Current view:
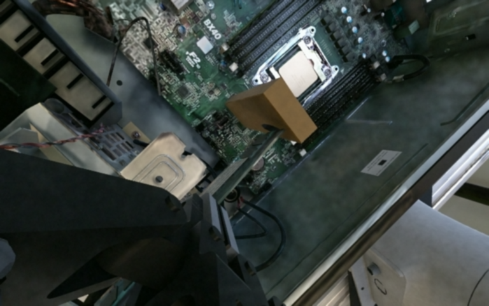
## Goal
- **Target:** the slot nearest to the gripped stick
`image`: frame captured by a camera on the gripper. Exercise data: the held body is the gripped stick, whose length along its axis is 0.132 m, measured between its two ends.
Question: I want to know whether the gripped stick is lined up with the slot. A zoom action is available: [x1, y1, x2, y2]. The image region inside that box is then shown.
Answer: [190, 70, 340, 220]
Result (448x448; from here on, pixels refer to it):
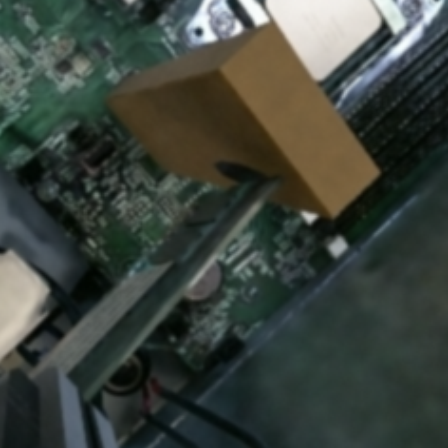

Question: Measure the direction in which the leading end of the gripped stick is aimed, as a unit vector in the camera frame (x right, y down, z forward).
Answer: [0.63, -0.67, 0.39]

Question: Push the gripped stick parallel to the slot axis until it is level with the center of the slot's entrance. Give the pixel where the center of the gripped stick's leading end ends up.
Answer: [260, 167]

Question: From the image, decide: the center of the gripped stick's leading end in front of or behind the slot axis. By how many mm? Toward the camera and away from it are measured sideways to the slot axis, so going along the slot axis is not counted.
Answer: 19.5 mm in front

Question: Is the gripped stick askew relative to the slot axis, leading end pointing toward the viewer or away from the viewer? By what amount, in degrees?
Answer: 20° away

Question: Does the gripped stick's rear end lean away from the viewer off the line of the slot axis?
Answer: No

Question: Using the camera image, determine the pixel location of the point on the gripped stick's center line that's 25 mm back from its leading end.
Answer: [170, 261]

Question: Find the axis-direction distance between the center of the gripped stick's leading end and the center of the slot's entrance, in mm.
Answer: 6.6

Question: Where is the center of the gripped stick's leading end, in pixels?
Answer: [239, 186]

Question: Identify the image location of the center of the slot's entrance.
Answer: [240, 174]

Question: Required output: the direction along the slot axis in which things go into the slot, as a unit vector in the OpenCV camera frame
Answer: [0.73, -0.68, 0.05]
